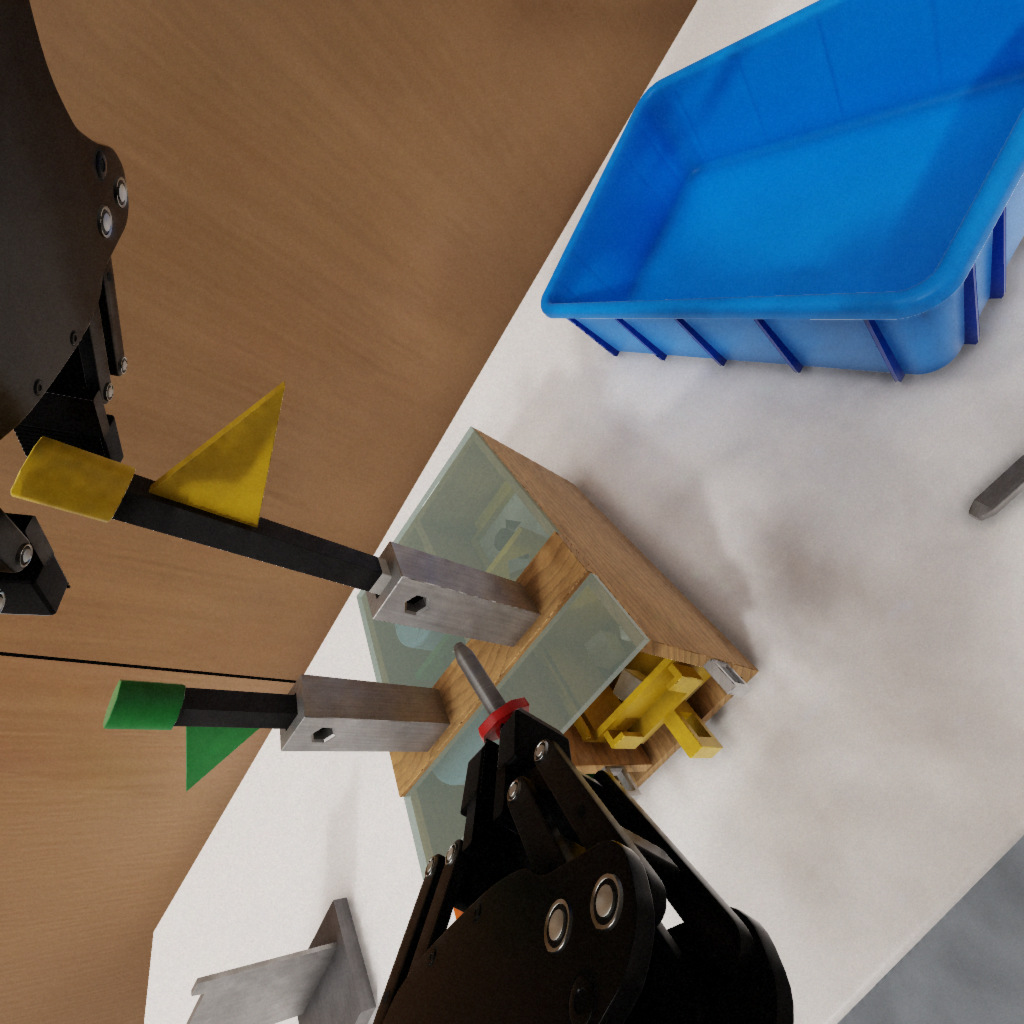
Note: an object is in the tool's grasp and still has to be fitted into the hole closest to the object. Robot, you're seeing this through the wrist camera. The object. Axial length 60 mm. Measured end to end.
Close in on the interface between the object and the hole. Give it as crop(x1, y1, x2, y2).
crop(370, 540, 540, 710)
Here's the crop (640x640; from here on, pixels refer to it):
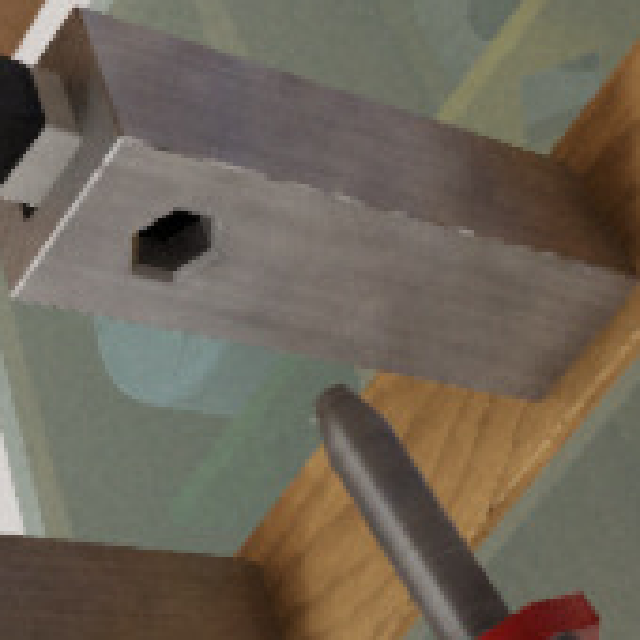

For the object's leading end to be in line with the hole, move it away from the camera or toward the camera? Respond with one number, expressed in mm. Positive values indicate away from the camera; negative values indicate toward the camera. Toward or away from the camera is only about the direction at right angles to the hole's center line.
-3

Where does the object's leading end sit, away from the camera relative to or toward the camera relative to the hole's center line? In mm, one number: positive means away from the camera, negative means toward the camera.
3

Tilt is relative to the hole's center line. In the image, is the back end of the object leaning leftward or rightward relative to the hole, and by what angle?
Rightward, 9°

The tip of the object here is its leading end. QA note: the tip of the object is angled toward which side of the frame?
Left

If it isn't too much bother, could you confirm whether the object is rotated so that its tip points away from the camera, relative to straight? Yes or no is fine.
No
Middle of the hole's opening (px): [177, 245]
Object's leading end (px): [329, 394]
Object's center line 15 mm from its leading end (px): [417, 536]
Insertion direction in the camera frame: [-0.40, -0.54, 0.74]
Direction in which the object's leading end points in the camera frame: [-0.55, -0.62, 0.56]
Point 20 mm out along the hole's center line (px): [236, 407]
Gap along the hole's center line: 20 mm
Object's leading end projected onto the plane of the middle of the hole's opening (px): [262, 234]
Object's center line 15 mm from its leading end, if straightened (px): [388, 534]
